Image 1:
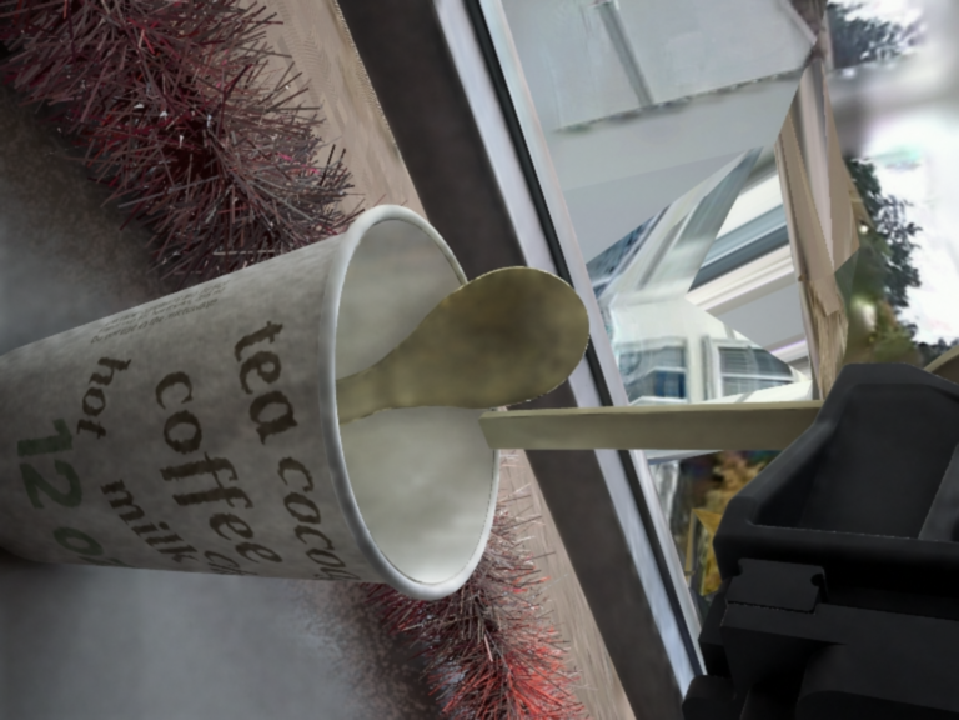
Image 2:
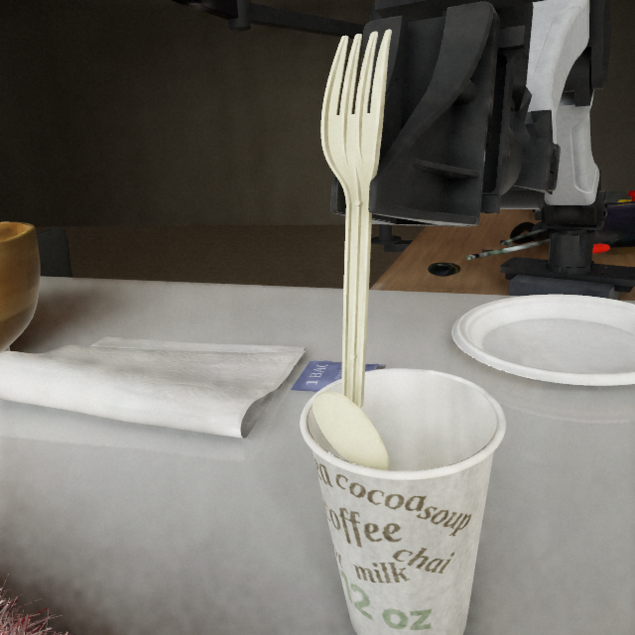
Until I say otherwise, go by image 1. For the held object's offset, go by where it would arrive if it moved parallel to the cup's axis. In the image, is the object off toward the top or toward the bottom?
Bottom
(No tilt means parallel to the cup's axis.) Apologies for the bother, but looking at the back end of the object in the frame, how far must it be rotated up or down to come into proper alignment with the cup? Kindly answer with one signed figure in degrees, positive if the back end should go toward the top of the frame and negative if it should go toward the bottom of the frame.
+5°
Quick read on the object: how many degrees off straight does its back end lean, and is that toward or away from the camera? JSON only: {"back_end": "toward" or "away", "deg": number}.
{"back_end": "toward", "deg": 10}
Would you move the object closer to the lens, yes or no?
Yes
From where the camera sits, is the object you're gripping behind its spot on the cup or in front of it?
Behind
